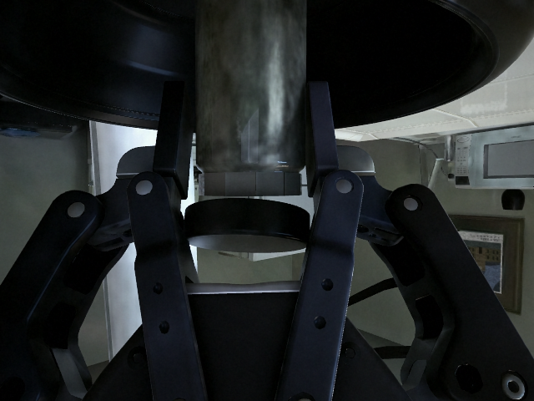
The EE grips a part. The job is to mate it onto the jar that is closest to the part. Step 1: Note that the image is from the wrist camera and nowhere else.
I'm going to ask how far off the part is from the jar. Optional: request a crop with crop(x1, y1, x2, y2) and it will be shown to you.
crop(140, 110, 350, 320)
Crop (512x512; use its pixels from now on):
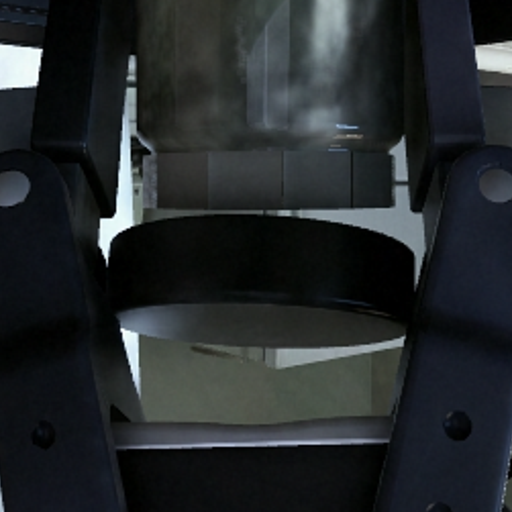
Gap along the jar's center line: 7.0 mm
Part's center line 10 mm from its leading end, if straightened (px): x=263, y=322
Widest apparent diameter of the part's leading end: 305 px
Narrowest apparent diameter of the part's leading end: 71 px
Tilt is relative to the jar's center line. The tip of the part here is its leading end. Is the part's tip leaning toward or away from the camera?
It's leaning away from the camera.
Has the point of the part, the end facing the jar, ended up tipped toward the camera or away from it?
Away from it
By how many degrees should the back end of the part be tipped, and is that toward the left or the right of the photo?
2.7°, toward the right.
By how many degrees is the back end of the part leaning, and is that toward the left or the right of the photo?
2.7°, toward the left.
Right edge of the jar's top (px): x=395, y=206
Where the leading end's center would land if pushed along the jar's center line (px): x=263, y=207
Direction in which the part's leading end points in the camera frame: [0.03, -0.96, 0.27]
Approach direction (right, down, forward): [0.00, -1.00, -0.04]
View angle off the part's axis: 76.8°
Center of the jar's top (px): x=271, y=207
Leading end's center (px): x=263, y=254
